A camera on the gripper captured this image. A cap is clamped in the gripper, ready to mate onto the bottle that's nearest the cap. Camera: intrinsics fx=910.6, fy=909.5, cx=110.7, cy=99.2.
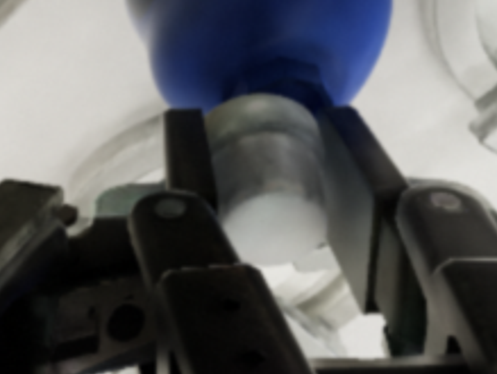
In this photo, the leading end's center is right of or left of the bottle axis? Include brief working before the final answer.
Leading end at (254, 143), bottle at (285, 118)
Gap along the axis ≈ 2.4 mm
Pushed straight on, it lands at (252, 134)
Its miss has a component of 36.2 px left
Scale that way ≈ 5.28 px/mm
Offset = 36.2 / 5.28 = 6.9 mm
So: left
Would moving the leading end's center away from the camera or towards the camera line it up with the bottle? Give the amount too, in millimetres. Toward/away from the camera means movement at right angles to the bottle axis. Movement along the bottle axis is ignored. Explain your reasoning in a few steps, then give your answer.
Leading end at (254, 143), bottle at (285, 118)
Gap along the axis ≈ 2.4 mm
Pushed straight on, it lands at (252, 134)
Its miss has a component of 8.2 px away from the camera
Scale that way ≈ 3.97 px/mm
Offset = 8.2 / 3.97 = 2.1 mm
So: towards, 2.1 mm
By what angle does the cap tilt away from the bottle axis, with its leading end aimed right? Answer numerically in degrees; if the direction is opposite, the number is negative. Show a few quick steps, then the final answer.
Leading end at (254, 143)
20 mm back along its center line: (271, 216)
If it were straight, that would be at (270, 217)
The difference has a component of 0.6 px right
At about 5.82 px/mm, that's 0.6 / 5.82 = 0.1 mm
Its rear end leans asin(0.1 / 20) = 0° that way
So: 0
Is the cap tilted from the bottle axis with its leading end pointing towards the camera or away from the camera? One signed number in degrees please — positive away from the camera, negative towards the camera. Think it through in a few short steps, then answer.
If it were straight, the cap would be seen about 41° from end-on
It's seen about 41° from end-on
Its rear end leans 41 - 41 = 0°
So: 0
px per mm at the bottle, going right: 5.3
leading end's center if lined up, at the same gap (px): (288, 126)
